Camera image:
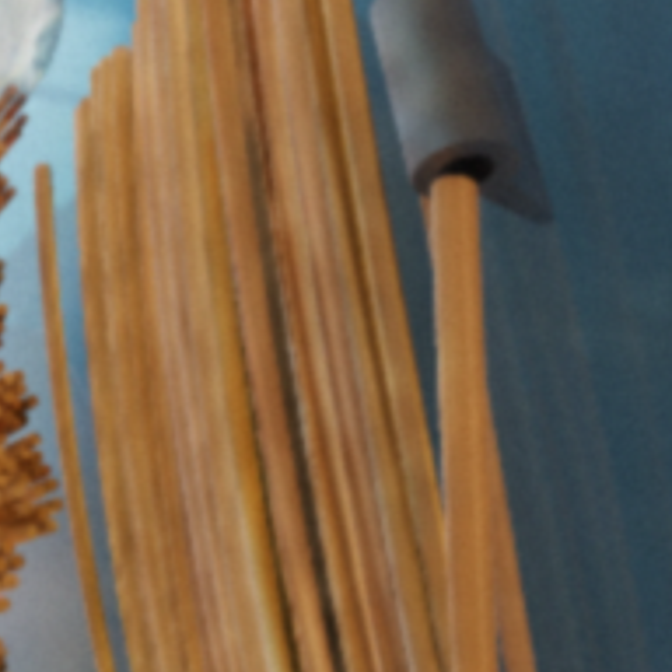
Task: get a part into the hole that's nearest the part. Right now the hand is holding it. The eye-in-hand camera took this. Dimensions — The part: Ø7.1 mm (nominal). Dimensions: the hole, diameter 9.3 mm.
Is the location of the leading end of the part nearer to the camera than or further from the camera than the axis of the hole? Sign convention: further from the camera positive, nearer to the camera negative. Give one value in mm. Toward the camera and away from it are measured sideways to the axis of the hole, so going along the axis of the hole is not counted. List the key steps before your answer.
Leading end at x=454, y=184, hole at x=466, y=171
Gap along the axis ≈ 3.4 mm
Pushed straight in, it lands at x=449, y=167
Its miss has a component of 8.7 px nearer to the camera
Scale that way ≈ 3.26 px/mm
Offset = 8.7 / 3.26 = 2.7 mm
So: -2.7

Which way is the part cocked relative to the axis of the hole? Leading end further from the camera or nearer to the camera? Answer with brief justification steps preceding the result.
If it were straight, the part would be seen about 58° from end-on
It's seen about 64° from end-on
Its rear end leans 64 - 58 = 6° further from the camera, so its leading end points nearer to the camera
So: nearer

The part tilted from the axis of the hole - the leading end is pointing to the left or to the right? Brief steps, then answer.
Leading end at x=454, y=184
50 mm back along its center line: x=467, y=493
If it were straight, that would be at x=529, y=479
The difference has a component of 65.2 px to the left
At about 6.95 px/mm, that's 65.2 / 6.95 = 9.4 mm
Its rear end leans asin(9.4 / 50) = 11° that way, so its leading end points to the right
So: right
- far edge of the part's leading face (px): x=457, y=193
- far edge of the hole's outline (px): x=470, y=186
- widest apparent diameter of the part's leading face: 45 px
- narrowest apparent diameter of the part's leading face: 19 px
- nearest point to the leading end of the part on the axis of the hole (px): x=471, y=188
